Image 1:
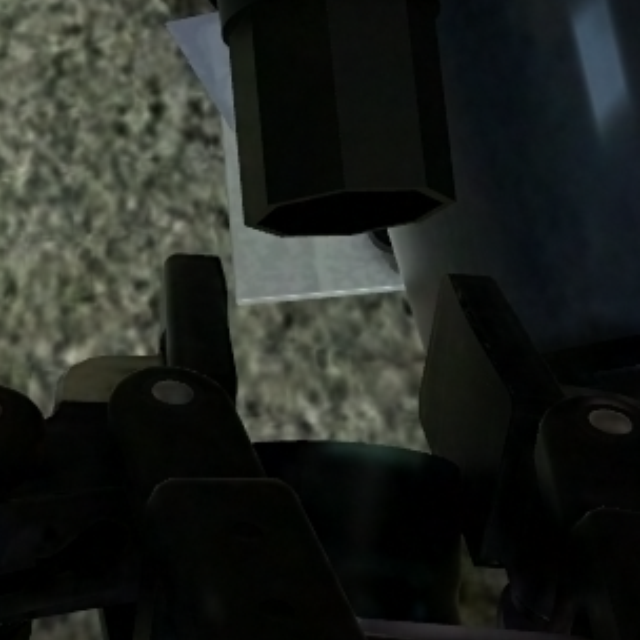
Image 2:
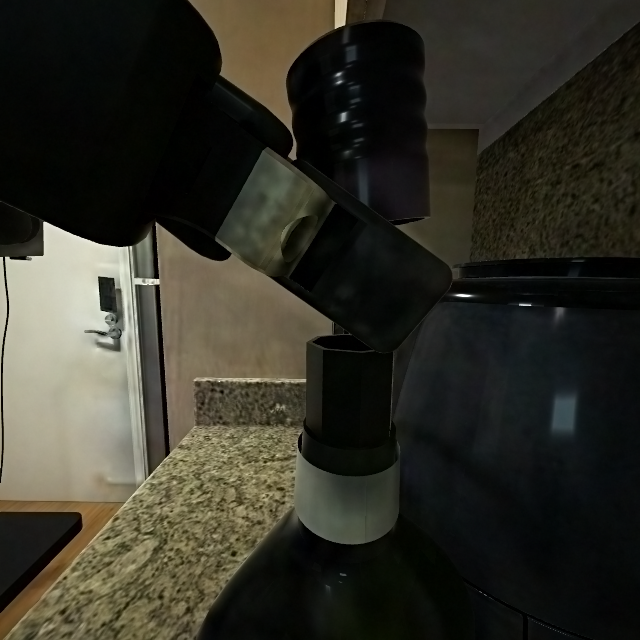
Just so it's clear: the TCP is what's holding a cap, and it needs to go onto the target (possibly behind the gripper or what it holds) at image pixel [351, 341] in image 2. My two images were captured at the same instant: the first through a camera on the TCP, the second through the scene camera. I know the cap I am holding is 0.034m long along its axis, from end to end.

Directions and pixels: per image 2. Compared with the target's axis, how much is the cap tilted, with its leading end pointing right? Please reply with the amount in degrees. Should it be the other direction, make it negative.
7.9

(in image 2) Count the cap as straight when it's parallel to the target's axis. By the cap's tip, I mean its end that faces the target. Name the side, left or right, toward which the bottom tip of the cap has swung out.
right

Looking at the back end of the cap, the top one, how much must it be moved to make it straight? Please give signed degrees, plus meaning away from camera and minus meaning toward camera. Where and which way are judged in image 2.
+8.2°

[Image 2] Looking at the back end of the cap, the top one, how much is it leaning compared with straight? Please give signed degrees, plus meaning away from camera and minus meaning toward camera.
-8.2°

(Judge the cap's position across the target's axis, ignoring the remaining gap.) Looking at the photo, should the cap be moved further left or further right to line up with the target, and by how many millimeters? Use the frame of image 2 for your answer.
Further left, 3.0 mm

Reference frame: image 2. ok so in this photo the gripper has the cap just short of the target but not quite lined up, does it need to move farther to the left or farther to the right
farther to the left

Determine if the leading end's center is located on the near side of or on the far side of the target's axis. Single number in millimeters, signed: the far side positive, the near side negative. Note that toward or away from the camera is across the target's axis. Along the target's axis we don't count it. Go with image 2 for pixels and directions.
-4.6

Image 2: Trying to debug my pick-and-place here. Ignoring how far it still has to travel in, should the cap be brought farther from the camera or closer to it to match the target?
Farther
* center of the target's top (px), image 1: (347, 214)
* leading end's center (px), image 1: (329, 467)
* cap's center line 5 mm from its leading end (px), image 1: (328, 508)
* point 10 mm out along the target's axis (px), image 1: (355, 292)
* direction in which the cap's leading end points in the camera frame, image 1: [0.08, -0.95, 0.30]
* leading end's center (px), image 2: (366, 228)
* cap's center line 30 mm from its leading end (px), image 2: (353, 92)
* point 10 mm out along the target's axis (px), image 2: (352, 307)
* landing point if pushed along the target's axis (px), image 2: (362, 345)
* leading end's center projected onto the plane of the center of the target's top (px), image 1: (306, 222)
